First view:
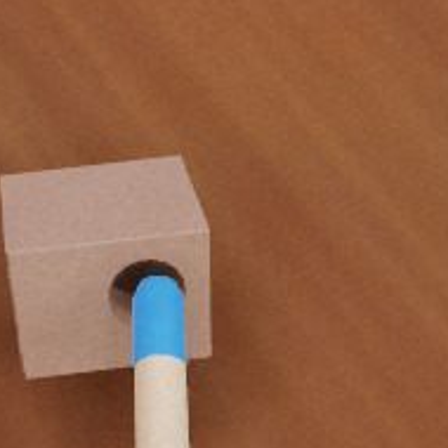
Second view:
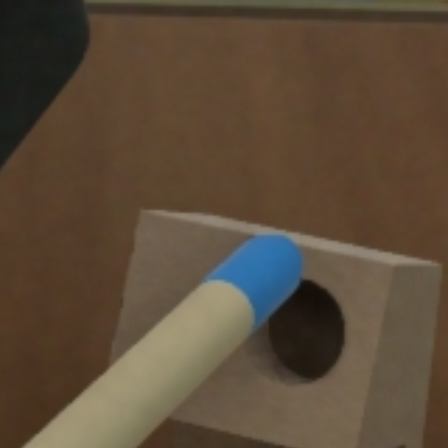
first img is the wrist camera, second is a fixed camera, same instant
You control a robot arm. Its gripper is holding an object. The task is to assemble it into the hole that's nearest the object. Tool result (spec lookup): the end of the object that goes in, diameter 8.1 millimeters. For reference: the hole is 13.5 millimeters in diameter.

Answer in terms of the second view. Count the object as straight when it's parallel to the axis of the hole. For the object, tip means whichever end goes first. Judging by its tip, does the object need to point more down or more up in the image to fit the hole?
down
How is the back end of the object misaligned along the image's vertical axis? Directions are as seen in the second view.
Tilted down
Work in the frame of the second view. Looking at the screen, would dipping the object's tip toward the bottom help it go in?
Yes
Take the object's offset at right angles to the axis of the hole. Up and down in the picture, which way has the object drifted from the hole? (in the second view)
Up
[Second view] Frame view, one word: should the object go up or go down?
down
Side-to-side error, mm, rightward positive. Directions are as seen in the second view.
2 mm
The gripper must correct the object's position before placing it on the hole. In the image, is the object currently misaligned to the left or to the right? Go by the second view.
To the right
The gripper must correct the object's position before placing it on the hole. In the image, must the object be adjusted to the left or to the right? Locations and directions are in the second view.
To the left
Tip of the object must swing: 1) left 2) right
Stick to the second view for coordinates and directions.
1
